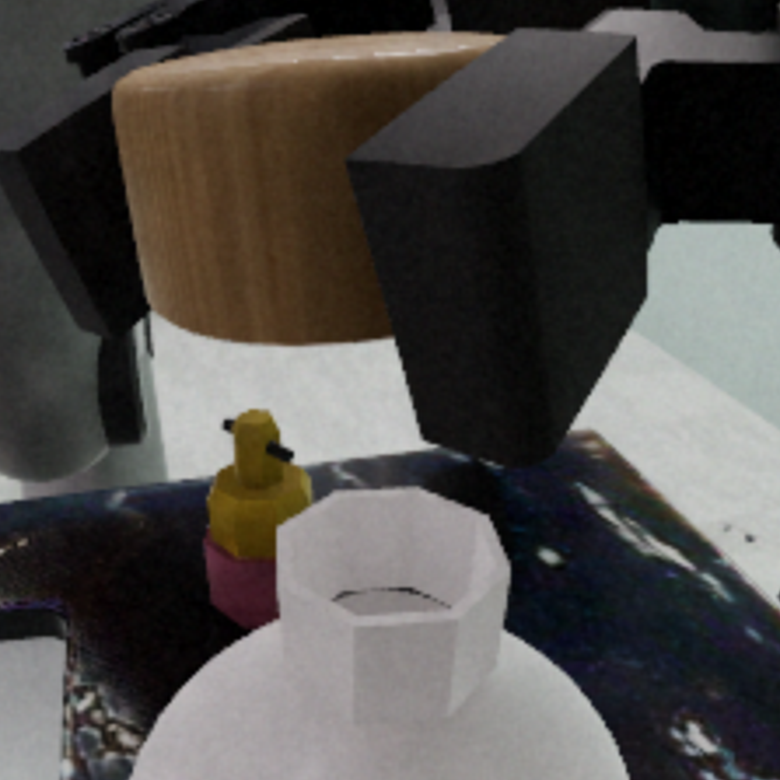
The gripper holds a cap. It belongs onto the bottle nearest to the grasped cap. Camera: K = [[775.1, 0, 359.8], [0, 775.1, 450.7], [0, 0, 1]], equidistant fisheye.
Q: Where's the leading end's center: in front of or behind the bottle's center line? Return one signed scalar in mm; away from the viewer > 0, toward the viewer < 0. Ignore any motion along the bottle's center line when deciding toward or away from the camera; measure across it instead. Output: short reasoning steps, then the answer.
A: Leading end at [341, 264], bottle at [389, 548]
Gap along the axis ≈ 30.5 mm
Pushed straight on, it lands at [344, 582]
Its miss has a component of 34.2 px toward the viewer
Scale that way ≈ 6.2 px/mm
Offset = 34.2 / 6.2 = 5.5 mm
Final answer: -5.5
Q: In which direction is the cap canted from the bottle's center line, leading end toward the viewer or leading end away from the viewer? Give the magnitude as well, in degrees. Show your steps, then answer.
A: If it were straight, the cap would be seen about 75° from end-on
It's seen about 71° from end-on
Its upper end leans 75 - 71 = 4° toward the viewer, so its leading end points away from the viewer
Final answer: 4° away
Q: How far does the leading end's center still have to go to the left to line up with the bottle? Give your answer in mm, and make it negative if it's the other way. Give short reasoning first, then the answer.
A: Leading end at [341, 264], bottle at [389, 548]
Gap along the axis ≈ 30.5 mm
Pushed straight on, it lands at [344, 582]
Its miss has a component of 44.8 px to the left
Scale that way ≈ 10.25 px/mm
Offset = 44.8 / 10.25 = 4.4 mm
Final answer: -4.4
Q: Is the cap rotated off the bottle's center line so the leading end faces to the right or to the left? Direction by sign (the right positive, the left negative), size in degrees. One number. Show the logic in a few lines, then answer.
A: Leading end at [341, 264]
10 mm back along its center line: [330, 136]
If it were straight, that would be at [340, 134]
The difference has a component of 10.4 px to the left
At about 13.85 px/mm, that's 10.4 / 13.85 = 0.8 mm
Its upper end leans asin(0.8 / 10) = 5° that way, so its leading end points to the right
Final answer: +5
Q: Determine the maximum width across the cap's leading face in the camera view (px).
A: 391
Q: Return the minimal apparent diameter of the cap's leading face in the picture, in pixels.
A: 134
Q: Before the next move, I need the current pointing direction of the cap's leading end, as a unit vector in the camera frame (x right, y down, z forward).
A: [0.07, 0.83, 0.55]
